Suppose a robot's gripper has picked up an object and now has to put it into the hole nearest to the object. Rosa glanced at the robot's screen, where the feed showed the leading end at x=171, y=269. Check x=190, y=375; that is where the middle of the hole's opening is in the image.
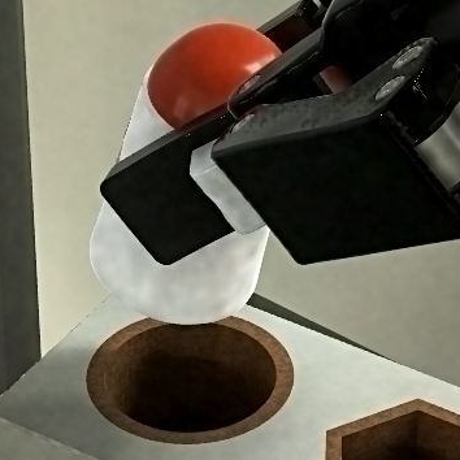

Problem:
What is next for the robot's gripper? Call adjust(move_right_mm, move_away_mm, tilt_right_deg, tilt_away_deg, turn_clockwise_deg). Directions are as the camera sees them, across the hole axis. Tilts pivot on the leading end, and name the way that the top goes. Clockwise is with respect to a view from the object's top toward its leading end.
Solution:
adjust(3.2, -4.4, -14, 6, 0)
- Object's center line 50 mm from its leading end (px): x=226, y=84
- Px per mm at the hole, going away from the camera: 3.0
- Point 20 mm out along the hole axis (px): x=187, y=301
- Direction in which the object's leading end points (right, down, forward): [-0.26, 0.69, 0.67]
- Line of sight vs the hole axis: 50 degrees
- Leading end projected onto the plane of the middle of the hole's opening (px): x=174, y=363
